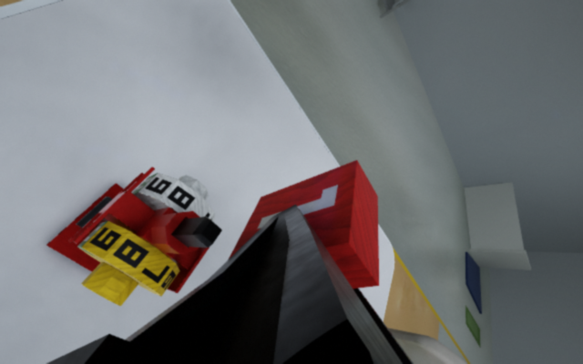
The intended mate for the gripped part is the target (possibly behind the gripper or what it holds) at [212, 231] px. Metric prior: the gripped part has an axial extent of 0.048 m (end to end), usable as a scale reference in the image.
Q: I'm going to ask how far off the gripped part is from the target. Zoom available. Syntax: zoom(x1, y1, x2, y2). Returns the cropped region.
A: zoom(190, 150, 380, 340)
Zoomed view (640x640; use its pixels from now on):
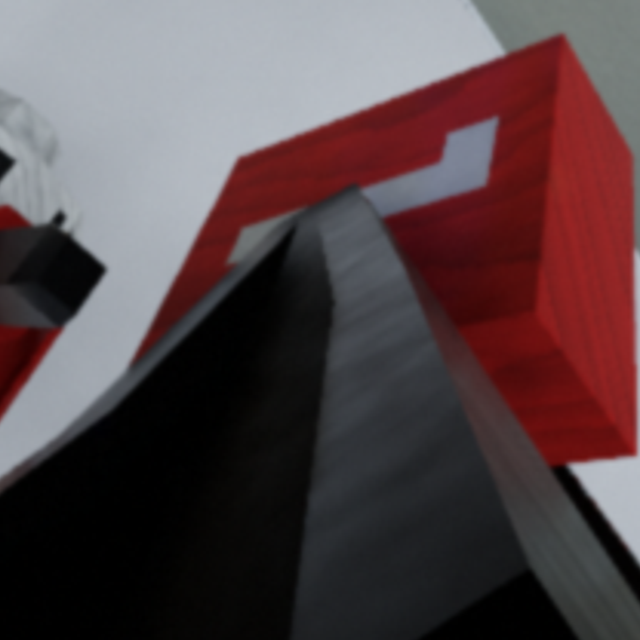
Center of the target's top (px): (73, 274)
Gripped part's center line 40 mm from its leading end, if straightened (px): (497, 319)
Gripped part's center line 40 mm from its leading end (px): (521, 235)

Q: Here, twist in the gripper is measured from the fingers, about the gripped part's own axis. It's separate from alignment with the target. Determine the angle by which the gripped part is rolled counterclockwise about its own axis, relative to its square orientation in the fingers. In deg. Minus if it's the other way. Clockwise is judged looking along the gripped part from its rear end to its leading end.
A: +1
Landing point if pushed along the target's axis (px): (75, 310)

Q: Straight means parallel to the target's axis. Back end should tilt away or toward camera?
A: toward

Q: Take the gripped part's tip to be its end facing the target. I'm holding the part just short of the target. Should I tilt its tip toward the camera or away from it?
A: Away from the camera.
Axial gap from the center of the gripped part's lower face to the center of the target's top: 38 mm

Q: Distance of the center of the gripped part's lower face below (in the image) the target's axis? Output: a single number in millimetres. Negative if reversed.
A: +5

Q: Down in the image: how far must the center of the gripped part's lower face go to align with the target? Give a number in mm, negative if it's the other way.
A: -5
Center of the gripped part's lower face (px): (228, 313)
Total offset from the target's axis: 5 mm
